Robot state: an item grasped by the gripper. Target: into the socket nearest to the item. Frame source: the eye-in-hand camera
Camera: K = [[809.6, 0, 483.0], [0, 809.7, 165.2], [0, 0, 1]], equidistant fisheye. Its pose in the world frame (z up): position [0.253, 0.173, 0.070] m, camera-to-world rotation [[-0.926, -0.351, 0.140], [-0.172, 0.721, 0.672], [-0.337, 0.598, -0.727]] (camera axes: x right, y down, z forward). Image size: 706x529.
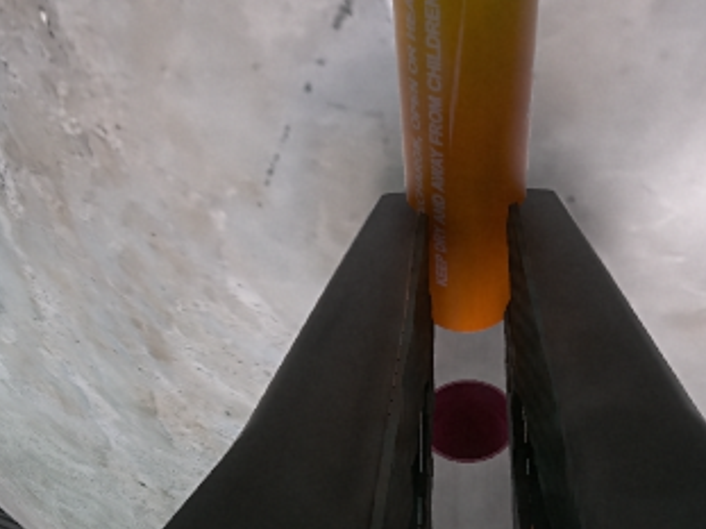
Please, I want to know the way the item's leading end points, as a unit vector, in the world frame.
[-0.14, 0.99, -0.07]
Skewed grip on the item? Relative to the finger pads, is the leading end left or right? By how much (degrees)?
left, 1°
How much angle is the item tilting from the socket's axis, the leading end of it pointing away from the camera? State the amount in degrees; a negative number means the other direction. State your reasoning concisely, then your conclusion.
If it were straight, the item would be seen about 41° from end-on
It's seen about 37° from end-on
Its tail end leans 41 - 37 = 4° toward the camera, so its leading end points away from the camera
Answer: 4
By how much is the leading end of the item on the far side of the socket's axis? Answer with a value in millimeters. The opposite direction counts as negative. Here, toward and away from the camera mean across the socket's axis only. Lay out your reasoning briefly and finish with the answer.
Leading end at [466, 299], socket at [467, 419]
Gap along the axis ≈ 26.0 mm
Pushed straight in, it lands at [468, 435]
Its miss has a component of 15.4 px toward the camera
Scale that way ≈ 6.66 px/mm
Offset = 15.4 / 6.66 = 2.3 mm
Answer: -2.3
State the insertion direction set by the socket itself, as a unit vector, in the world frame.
[-0.18, 0.98, 0.00]
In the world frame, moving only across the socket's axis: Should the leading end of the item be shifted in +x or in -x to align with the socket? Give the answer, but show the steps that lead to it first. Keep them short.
Move right ≈ -0.1 mm, along [-0.92, -0.17, -0.36]
Move away from the camera ≈ 2.3 mm, along [0.36, 0.07, -0.93]
x: -0.1 × -0.92 + 2.3 × 0.36 = 0.9 mm
Answer: +x
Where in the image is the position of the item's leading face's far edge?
[465, 260]
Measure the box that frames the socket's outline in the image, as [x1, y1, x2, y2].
[421, 382, 514, 459]
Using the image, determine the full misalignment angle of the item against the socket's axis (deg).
5°
